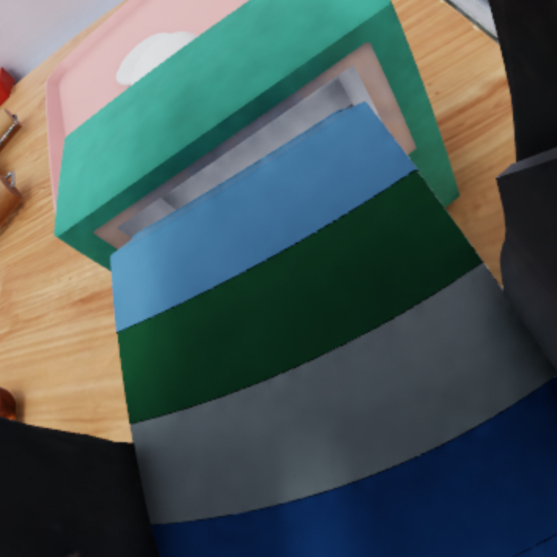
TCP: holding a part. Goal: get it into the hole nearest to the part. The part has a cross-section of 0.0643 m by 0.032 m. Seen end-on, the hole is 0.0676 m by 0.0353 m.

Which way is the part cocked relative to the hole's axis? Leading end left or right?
Right
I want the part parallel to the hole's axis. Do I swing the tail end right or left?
Right
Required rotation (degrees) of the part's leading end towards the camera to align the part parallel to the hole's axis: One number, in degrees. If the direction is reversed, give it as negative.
-3.7
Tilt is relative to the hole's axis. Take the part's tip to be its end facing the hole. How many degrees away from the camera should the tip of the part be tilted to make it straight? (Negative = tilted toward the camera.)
3.7°
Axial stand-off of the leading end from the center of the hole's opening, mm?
6.3 mm
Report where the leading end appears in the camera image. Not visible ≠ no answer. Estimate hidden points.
(258, 206)
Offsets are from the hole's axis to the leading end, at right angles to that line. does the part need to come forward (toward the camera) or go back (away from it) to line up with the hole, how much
back, 3.5 mm
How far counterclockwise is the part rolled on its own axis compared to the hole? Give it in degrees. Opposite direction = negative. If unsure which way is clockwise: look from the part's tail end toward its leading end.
+0.3
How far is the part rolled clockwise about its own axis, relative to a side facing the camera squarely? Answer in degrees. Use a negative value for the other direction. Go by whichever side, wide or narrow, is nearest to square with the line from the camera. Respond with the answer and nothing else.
-18.3
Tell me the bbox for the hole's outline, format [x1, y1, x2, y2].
[116, 64, 398, 283]
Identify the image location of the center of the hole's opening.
(266, 192)
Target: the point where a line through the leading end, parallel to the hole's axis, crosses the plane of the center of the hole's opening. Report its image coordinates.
(251, 188)
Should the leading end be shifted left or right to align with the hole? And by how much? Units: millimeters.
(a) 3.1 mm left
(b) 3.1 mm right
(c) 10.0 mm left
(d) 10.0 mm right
b
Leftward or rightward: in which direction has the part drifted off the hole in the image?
Leftward
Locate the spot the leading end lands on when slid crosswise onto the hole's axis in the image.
(274, 209)
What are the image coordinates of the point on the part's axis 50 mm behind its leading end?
(339, 413)
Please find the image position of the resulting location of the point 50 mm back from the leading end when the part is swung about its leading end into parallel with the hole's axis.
(352, 404)
